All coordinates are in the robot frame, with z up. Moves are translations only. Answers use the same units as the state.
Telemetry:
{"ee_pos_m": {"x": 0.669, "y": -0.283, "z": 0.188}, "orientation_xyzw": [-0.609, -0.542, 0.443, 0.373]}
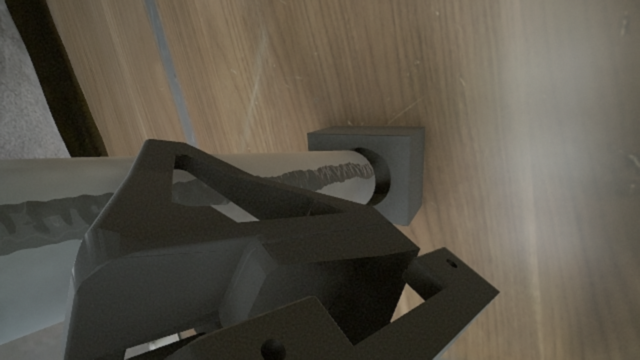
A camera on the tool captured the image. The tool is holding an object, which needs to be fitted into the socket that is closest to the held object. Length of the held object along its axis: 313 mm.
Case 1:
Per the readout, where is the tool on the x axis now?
0.669
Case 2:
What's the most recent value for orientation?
[-0.609, -0.542, 0.443, 0.373]
